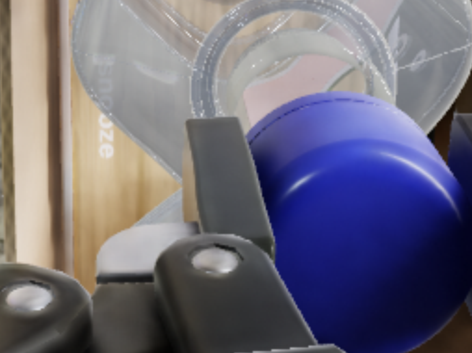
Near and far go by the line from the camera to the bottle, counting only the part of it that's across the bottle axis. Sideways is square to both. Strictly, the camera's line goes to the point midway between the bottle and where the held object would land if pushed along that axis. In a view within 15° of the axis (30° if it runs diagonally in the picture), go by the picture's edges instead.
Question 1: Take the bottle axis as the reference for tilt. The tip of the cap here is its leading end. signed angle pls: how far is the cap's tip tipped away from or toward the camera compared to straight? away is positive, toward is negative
-2°

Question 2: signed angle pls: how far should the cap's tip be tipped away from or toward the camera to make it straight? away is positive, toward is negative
+2°

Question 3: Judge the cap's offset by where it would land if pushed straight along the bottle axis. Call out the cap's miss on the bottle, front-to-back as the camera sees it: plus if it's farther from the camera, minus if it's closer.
+8.4 mm
